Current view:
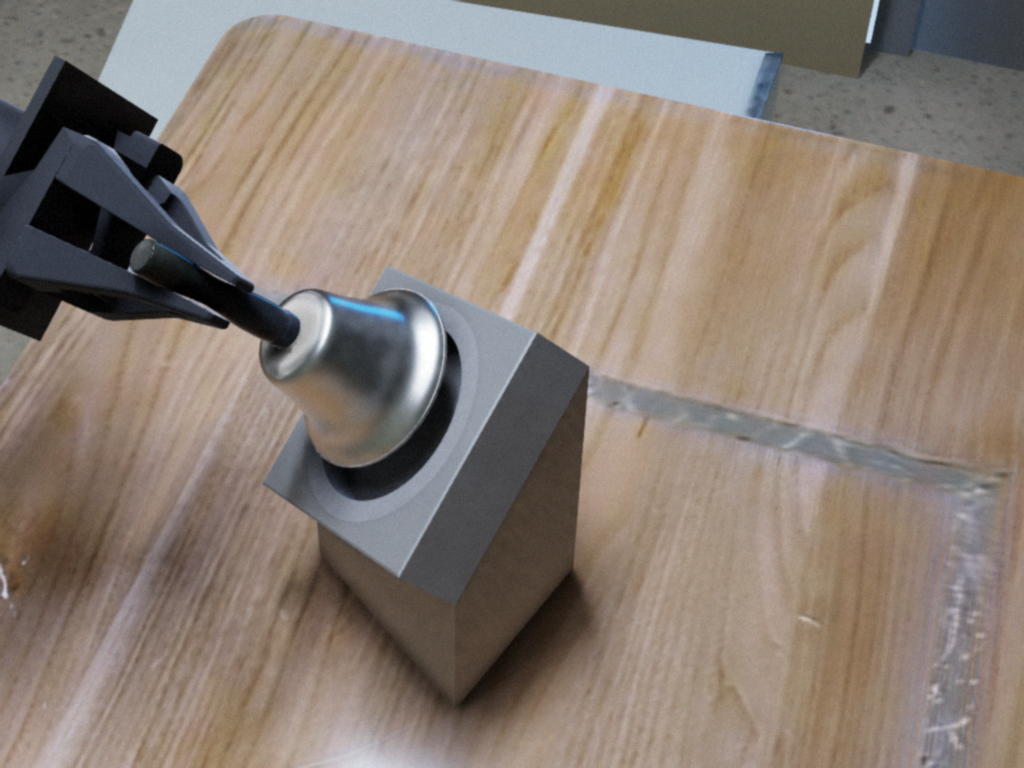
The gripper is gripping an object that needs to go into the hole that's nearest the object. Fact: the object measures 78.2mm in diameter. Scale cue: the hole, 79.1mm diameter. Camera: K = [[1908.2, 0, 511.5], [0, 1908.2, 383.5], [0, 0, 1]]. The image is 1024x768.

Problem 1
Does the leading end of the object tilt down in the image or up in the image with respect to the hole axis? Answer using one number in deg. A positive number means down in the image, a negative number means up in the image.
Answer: -2
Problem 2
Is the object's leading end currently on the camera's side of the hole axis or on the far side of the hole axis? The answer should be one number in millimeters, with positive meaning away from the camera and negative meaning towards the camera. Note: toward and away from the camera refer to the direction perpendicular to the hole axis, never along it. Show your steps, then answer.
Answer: Leading end at (376, 378), hole at (389, 409)
Gap along the axis ≈ 6.7 mm
Pushed straight in, it lands at (387, 384)
Its miss has a component of 14.5 px away from the camera
Scale that way ≈ 1.45 px/mm
Offset = 14.5 / 1.45 = 10.0 mm
Final answer: 10.0
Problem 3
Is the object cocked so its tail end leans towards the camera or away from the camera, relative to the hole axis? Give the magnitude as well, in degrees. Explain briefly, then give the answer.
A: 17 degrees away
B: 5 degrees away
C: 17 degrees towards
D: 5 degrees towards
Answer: Leading end at (376, 378)
50 mm back along its center line: (289, 332)
If it were straight, that would be at (285, 326)
The difference has a component of 5.6 px towards the camera
At about 1.38 px/mm, that's 5.6 / 1.38 = 4.1 mm
Its tail end leans asin(4.1 / 50) = 5° that way, so its leading end points away from the camera
Final answer: D
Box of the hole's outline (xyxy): [321, 321, 461, 500]
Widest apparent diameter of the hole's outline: 195 px
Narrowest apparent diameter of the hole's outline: 115 px
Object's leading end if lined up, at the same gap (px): (378, 403)
